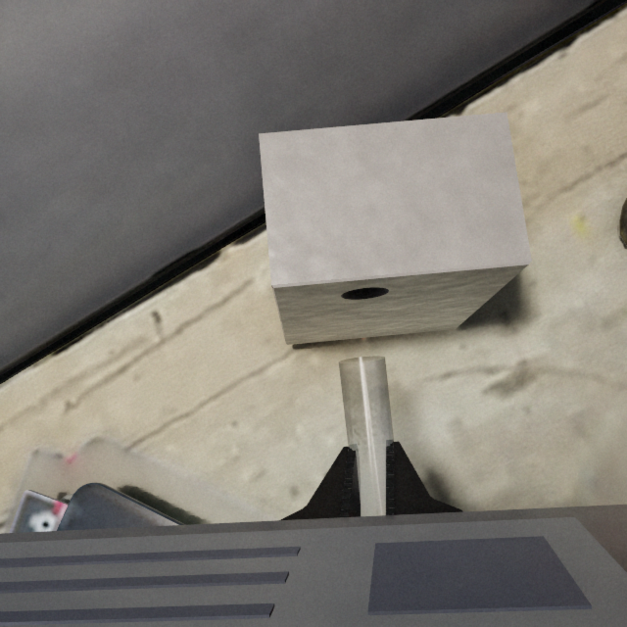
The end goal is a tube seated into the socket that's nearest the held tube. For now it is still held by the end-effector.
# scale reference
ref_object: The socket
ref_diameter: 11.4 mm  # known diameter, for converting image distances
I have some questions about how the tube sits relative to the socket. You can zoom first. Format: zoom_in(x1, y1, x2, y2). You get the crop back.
zoom_in(170, 190, 530, 550)
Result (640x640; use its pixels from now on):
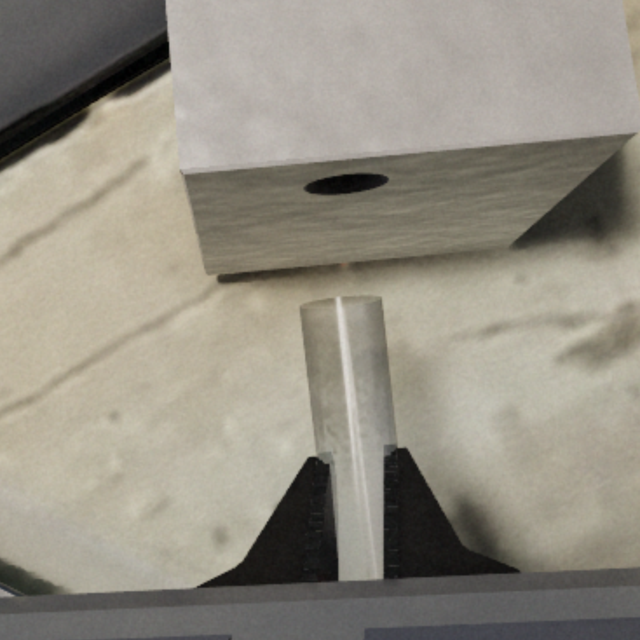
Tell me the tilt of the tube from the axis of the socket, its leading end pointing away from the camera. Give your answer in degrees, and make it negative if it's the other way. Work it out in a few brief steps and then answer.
If it were straight, the tube would be seen about 83° from end-on
It's seen about 83° from end-on
Its back end leans 83 - 83 = 0°
Answer: 0
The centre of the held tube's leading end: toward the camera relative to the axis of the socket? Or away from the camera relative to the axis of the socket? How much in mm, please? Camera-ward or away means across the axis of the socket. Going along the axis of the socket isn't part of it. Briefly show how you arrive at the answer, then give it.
Leading end at (340, 302), socket at (346, 184)
Gap along the axis ≈ 15.9 mm
Pushed straight in, it lands at (327, 183)
Its miss has a component of 2.8 px toward the camera
Scale that way ≈ 1.7 px/mm
Offset = 2.8 / 1.7 = 1.6 mm
Answer: Toward, 1.6 mm
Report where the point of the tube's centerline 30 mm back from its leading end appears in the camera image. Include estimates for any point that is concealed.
(366, 540)
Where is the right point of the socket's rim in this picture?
(389, 179)
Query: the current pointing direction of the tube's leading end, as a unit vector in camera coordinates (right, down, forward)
[-0.10, -0.97, 0.20]
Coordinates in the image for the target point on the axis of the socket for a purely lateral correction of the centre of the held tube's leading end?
(359, 302)
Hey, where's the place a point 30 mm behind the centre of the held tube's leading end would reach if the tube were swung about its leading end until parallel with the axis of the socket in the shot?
(366, 540)
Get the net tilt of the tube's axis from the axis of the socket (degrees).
0°
